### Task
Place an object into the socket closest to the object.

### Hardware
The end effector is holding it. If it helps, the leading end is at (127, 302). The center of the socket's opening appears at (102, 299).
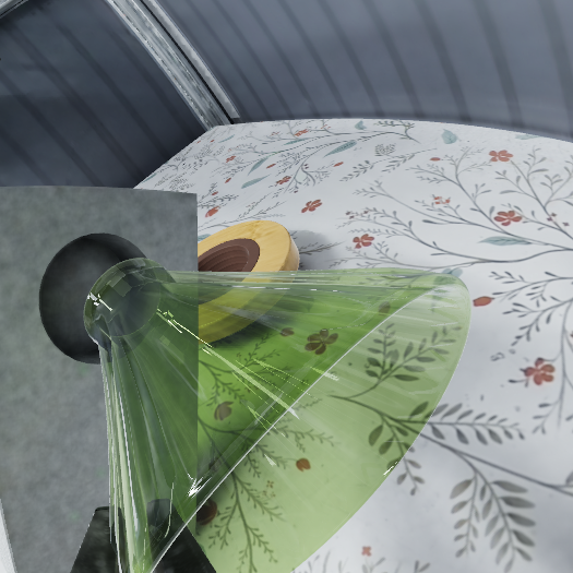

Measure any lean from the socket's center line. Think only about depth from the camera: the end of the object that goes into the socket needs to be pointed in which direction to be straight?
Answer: Away from the camera
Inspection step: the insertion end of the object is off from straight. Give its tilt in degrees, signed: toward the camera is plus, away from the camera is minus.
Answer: 7°
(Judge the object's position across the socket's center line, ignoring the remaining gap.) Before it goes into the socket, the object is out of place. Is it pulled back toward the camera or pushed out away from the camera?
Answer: Pushed out
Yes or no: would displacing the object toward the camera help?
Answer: Yes
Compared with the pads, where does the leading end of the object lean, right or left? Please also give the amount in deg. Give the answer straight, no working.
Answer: 26° left
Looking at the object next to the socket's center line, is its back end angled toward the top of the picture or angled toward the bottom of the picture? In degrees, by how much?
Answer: 22° down
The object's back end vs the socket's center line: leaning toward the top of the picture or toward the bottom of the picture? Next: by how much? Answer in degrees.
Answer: 22° down
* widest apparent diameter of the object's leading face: 100 px
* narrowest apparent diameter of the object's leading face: 74 px
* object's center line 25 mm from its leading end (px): (174, 345)
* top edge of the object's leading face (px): (146, 257)
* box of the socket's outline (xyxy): [38, 232, 157, 364]
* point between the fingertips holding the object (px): (128, 526)
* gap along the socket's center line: 5.6 mm
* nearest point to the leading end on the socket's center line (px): (110, 300)
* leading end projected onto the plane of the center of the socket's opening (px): (118, 301)
